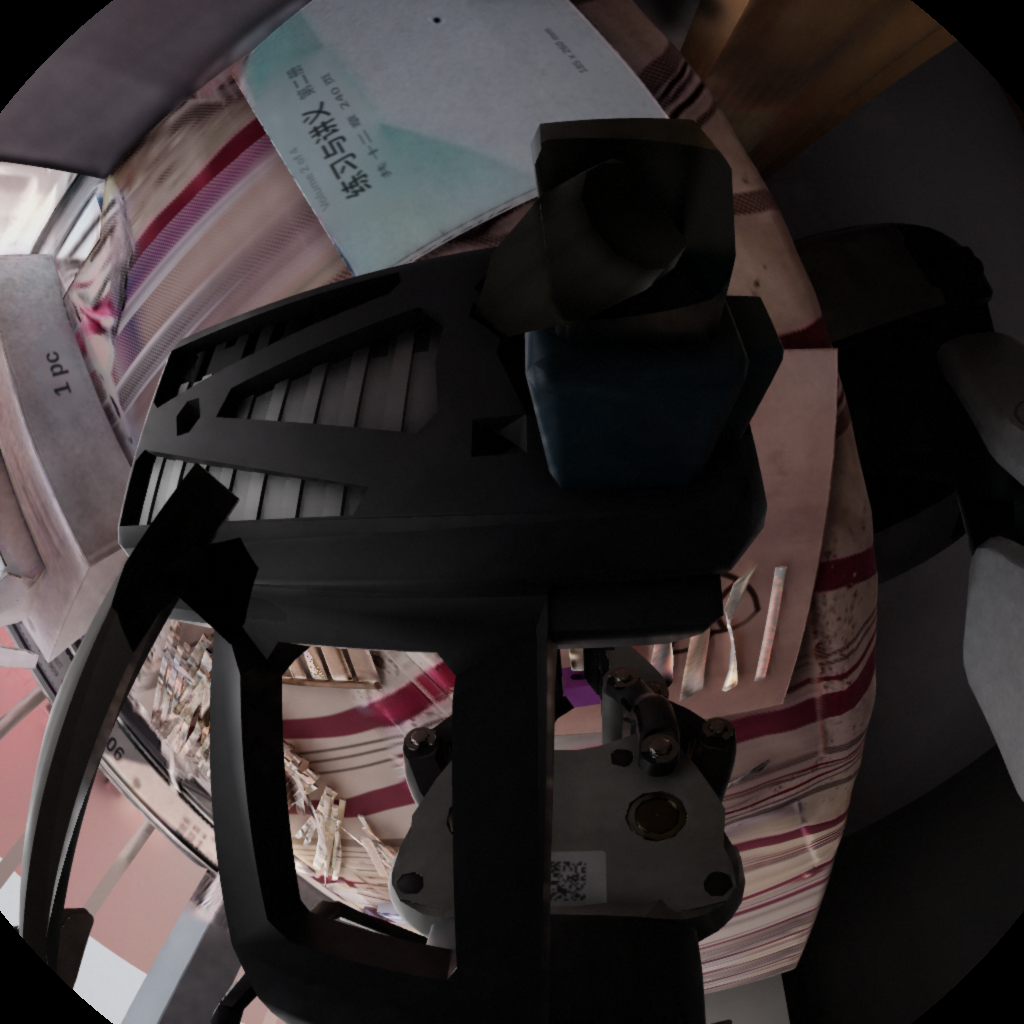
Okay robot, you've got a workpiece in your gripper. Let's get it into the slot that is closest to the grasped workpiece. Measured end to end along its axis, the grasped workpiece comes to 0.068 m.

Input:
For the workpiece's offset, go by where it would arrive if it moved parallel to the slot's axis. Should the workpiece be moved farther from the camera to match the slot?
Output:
No
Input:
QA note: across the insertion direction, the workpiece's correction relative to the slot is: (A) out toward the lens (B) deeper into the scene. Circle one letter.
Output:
A
